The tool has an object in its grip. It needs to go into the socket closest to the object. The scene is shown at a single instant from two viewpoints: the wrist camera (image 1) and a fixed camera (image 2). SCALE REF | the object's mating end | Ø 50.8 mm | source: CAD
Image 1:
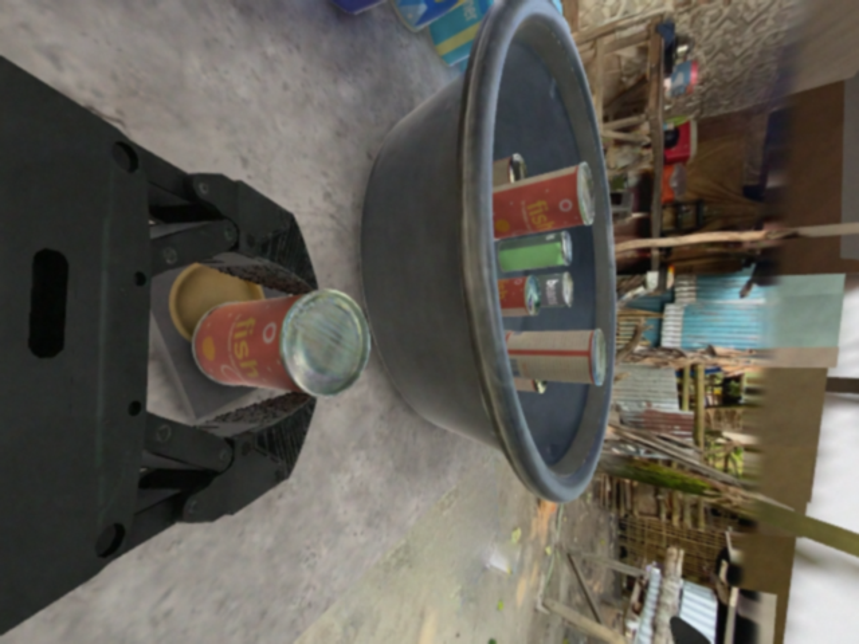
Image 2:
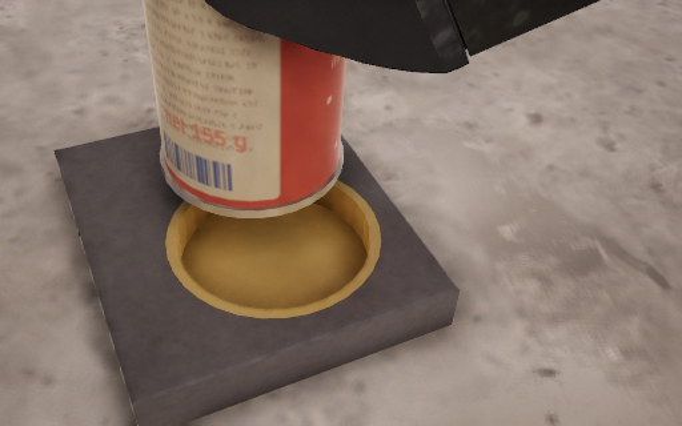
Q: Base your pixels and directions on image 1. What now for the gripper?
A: Shift the object 23.8 mm up in the image and 3.7 mm towards the camera. Then slide it straight in.
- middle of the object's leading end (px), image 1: (237, 343)
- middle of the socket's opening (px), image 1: (222, 305)
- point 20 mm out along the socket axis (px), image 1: (239, 303)
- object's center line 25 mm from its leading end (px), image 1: (259, 343)
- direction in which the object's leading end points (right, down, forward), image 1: [-0.81, 0.04, 0.58]
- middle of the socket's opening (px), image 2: (274, 234)
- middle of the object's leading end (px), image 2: (253, 156)
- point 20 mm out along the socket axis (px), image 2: (273, 177)
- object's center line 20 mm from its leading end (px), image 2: (251, 97)
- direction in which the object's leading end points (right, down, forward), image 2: [-0.06, 0.72, 0.69]
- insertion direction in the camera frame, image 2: [-0.05, 0.73, 0.69]
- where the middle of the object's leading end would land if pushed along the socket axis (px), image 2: (253, 177)
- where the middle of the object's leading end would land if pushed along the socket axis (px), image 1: (231, 343)
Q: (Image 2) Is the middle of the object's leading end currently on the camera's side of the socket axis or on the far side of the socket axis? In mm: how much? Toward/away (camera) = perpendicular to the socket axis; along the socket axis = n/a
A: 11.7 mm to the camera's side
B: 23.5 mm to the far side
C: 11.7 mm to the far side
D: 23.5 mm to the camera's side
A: B
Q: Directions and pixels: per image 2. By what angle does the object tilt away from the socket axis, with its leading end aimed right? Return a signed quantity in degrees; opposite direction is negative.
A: -0.6
